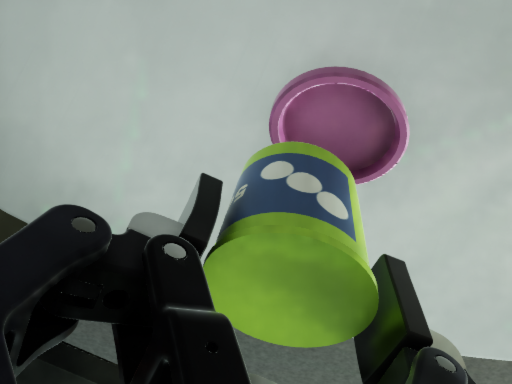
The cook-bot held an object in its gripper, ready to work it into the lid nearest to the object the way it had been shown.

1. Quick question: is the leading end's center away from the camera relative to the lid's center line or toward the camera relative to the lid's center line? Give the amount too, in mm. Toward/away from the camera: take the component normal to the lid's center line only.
Away, 1.9 mm

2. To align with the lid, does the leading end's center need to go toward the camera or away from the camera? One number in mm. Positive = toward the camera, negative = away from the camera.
+1.9

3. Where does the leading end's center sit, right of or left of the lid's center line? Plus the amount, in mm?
Left, 11.5 mm

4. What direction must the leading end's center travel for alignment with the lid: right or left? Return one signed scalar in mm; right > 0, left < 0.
+11.5

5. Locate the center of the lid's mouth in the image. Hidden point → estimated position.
[337, 134]

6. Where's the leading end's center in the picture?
[298, 185]

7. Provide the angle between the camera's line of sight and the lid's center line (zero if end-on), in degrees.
33°

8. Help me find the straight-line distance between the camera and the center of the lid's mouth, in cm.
21.0 cm

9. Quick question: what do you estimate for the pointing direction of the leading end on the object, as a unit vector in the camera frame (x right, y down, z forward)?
[0.15, -0.63, 0.76]

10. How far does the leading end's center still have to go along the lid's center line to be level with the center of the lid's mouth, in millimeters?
29.6 mm

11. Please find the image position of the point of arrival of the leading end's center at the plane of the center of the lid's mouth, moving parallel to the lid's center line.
[305, 135]

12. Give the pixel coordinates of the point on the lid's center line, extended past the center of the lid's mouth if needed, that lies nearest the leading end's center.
[334, 184]
